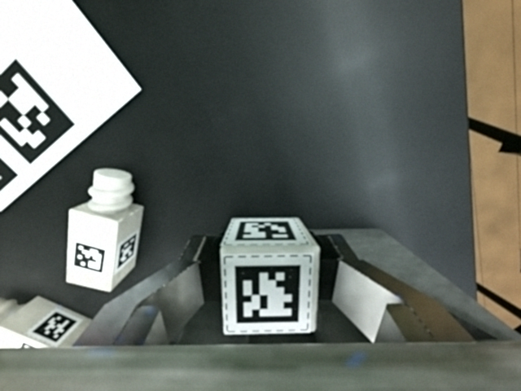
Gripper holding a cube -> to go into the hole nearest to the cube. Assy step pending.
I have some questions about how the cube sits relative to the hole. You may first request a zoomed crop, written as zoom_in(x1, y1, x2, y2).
zoom_in(140, 171, 360, 391)
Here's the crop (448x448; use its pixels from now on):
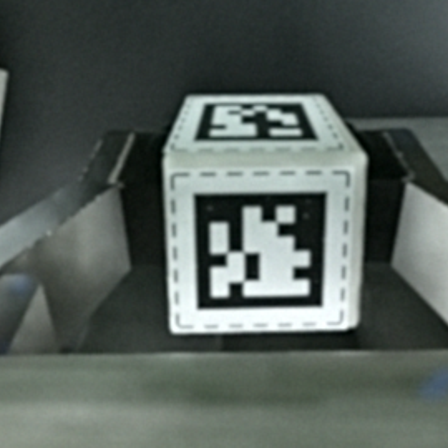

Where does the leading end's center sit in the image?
(259, 267)

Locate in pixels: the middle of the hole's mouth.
(295, 312)

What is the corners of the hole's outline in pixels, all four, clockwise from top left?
(220, 253), (354, 250), (405, 398), (210, 401)

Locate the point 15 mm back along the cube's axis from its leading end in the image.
(259, 195)

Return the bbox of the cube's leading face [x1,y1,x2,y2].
[168, 219, 360, 337]

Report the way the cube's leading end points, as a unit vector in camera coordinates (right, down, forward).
[0.00, 0.98, 0.18]

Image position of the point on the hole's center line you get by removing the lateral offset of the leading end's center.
(297, 267)

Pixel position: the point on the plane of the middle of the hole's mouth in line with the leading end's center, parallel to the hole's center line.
(259, 311)

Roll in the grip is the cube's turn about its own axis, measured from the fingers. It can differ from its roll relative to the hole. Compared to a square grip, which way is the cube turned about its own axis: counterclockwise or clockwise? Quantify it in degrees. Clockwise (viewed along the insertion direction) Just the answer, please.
1° counterclockwise

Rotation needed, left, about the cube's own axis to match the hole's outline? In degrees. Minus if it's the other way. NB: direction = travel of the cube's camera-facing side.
1

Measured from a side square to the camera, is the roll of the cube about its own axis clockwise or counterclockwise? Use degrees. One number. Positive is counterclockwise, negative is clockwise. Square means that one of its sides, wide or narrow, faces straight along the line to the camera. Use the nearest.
3

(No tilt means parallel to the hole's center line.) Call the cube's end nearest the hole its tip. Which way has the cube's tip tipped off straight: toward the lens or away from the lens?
Toward the lens, by 6°.
